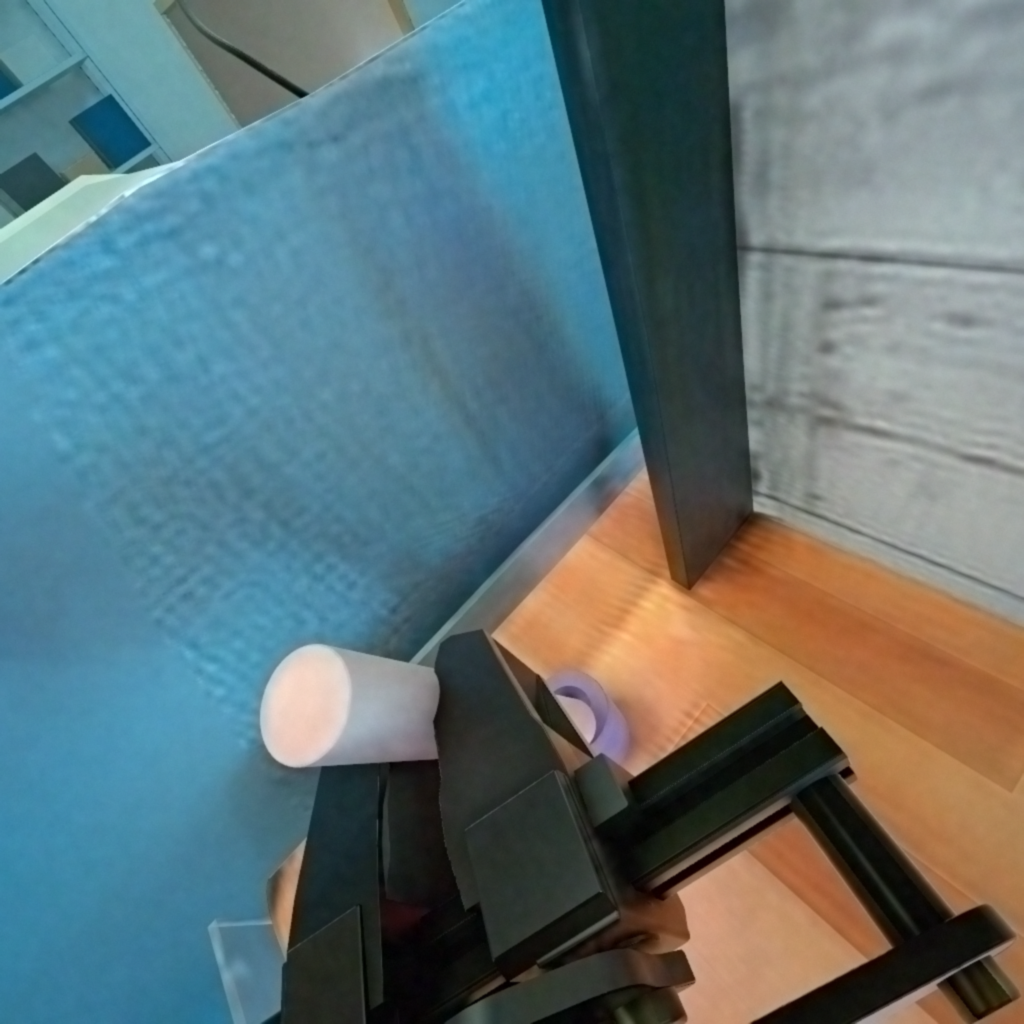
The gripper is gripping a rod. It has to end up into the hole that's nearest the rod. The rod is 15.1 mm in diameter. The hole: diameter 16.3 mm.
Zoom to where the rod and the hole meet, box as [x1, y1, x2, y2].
[510, 670, 660, 820]
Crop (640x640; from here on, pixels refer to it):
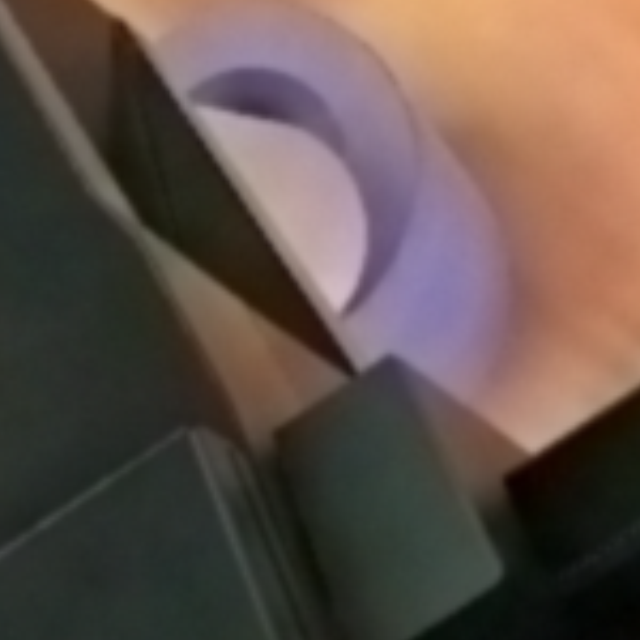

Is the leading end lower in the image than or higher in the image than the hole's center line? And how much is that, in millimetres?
6 mm lower

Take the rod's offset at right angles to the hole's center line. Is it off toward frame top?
No

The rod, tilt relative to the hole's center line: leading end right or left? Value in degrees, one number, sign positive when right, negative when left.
2

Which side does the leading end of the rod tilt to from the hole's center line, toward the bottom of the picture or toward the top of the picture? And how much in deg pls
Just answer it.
14 deg up

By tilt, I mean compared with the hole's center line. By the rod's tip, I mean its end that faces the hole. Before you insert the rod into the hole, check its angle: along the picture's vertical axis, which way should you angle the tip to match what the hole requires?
Down

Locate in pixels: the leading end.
(267, 230)

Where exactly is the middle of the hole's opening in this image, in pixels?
(245, 172)

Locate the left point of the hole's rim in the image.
(145, 185)

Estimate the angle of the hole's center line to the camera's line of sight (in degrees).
24

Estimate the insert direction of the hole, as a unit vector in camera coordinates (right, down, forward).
[0.37, 0.58, 0.73]

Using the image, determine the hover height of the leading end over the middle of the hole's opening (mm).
4

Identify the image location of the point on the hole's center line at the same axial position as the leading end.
(228, 155)

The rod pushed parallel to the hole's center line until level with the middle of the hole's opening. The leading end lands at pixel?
(284, 247)
